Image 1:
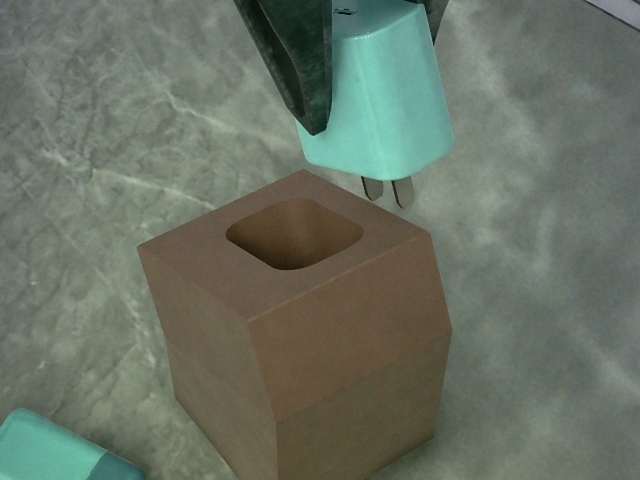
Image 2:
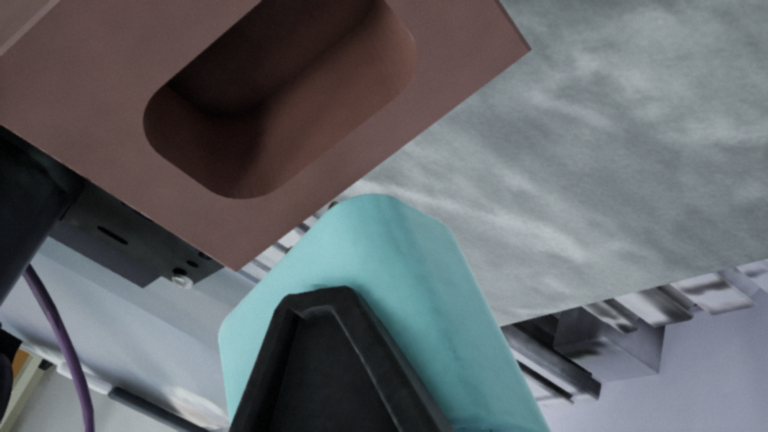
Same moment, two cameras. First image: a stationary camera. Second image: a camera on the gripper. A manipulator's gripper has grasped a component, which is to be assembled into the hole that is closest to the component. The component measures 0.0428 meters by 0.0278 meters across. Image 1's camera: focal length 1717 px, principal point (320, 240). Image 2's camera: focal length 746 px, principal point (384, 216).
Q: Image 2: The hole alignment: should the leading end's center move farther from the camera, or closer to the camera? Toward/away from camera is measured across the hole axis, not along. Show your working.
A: Image 2: leading end at (317, 228), hole at (283, 93)
Image 1: leading end at (392, 202), hole at (293, 232)
Let g be the gap along the axis, d the offset away from image 2's camera, and s the offset to the right in image 2
s ≈ -1.3 mm
In image 2 it looks 25.5 mm out along the axis: 0.56 g + 0.83 d + 0.01 s = 25.5
In image 1 it looks 1.1 mm out along the axis: 0.9 g - 0.02 d + 0.43 s = 1.1
Solving: g = 2.5 mm, d = 29.1 mm
Final answer: Closer
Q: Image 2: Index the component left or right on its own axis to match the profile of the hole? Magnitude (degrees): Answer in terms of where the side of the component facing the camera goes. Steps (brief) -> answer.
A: Across its leading end, its midline runs from (294, 253) to (341, 203)
Matched to the hole, that would run from (288, 250) to (346, 206)
So it's rolled about 12° left
Final answer: Right, 12°
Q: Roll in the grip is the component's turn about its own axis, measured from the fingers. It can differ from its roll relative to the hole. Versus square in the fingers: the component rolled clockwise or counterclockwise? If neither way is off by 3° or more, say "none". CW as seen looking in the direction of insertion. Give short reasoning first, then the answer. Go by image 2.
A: Across its leading end, its midline runs from (294, 253) to (341, 203)
Square in the fingers, that would run from (288, 250) to (346, 206)
So it's rolled about 11° counterclockwise
Final answer: Counterclockwise
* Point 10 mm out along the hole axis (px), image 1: (284, 201)
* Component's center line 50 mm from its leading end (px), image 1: (351, 38)
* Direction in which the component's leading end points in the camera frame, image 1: [0.24, 0.87, 0.44]
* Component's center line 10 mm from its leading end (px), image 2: (328, 266)
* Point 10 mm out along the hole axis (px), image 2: (294, 129)
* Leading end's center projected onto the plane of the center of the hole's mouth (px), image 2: (314, 219)
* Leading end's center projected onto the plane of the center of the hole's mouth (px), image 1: (393, 210)
